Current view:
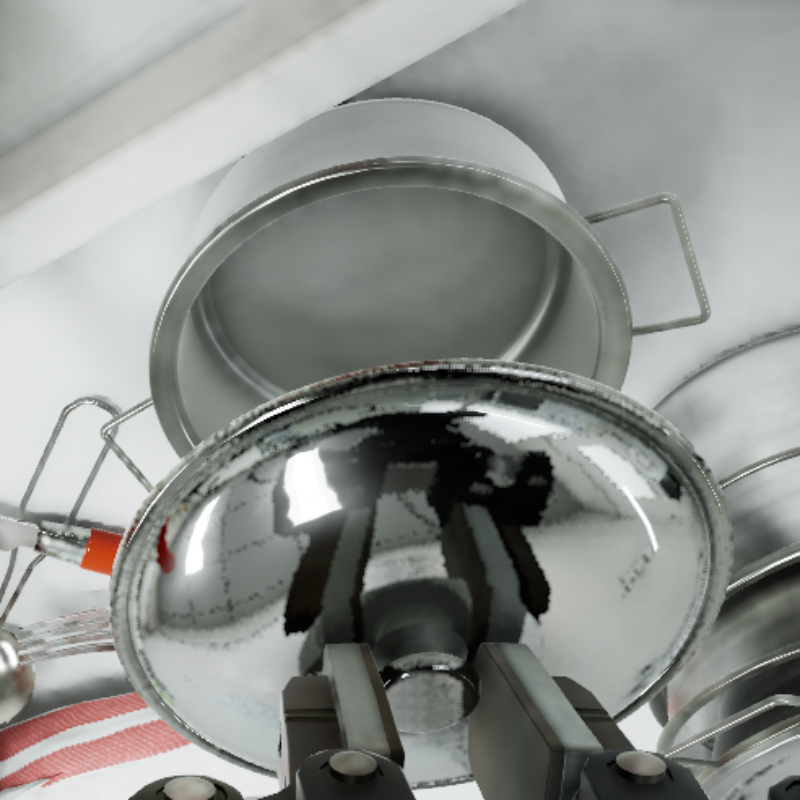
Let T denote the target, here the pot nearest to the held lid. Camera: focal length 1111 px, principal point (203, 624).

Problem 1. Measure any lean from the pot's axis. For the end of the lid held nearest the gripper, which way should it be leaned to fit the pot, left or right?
left
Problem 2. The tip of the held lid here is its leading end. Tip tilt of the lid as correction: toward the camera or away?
As correction, the tip should be tilted 4.0° toward the camera.
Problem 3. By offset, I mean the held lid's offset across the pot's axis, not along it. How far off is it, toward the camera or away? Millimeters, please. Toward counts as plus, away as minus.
+15.4 mm
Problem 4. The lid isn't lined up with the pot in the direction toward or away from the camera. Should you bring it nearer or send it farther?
Farther
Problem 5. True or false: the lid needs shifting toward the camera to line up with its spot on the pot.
False
